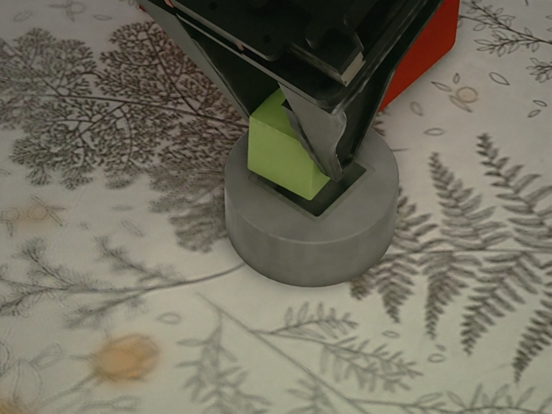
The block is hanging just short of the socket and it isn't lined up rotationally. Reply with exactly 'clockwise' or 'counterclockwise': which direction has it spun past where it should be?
counterclockwise
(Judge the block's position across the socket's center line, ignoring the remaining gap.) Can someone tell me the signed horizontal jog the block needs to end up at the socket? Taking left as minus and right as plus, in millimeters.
+4 mm
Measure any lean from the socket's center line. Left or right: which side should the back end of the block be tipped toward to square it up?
Left
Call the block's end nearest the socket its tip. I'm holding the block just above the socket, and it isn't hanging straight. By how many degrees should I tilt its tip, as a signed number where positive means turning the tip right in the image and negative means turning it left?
2°
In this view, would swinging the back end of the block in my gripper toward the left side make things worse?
No
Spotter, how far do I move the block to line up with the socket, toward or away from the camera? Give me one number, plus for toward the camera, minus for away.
+3 mm
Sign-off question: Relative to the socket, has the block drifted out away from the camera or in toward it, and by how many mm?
Out away from the camera, 3 mm
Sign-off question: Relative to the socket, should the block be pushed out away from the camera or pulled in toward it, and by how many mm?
In toward the camera, 3 mm
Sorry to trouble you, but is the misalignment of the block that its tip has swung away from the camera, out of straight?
No
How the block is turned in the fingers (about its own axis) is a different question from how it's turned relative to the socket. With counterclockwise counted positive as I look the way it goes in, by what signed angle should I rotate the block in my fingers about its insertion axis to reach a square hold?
-7°
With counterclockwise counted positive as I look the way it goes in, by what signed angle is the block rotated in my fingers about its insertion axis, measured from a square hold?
7°
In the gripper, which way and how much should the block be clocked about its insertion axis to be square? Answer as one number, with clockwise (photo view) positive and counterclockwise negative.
7°
